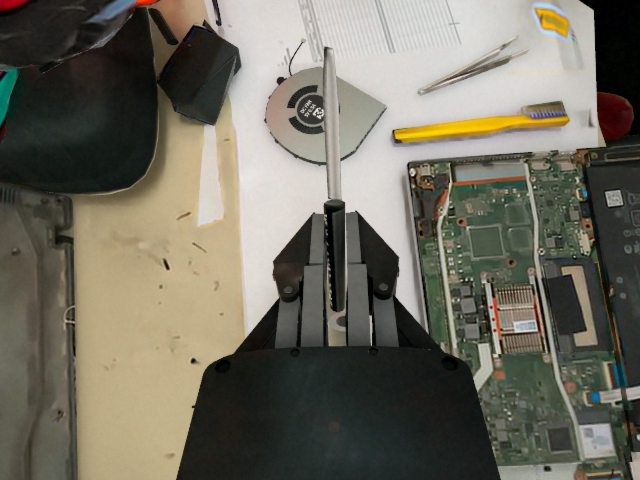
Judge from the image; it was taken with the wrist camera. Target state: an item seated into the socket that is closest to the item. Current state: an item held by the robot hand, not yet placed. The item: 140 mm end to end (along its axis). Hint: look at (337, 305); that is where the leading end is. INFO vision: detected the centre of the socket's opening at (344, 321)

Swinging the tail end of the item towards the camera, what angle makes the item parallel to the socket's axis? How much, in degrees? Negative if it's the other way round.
-12
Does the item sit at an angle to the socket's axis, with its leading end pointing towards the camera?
No
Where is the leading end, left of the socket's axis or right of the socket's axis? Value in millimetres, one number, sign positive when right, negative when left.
-4.0
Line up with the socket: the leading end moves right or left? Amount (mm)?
4.0 mm right
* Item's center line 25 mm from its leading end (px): (336, 273)
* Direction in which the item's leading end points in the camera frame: [0.05, 0.82, 0.58]
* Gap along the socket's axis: 13.2 mm
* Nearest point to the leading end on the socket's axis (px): (344, 303)
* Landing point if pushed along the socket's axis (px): (338, 323)
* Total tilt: 12°
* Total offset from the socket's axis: 4.8 mm
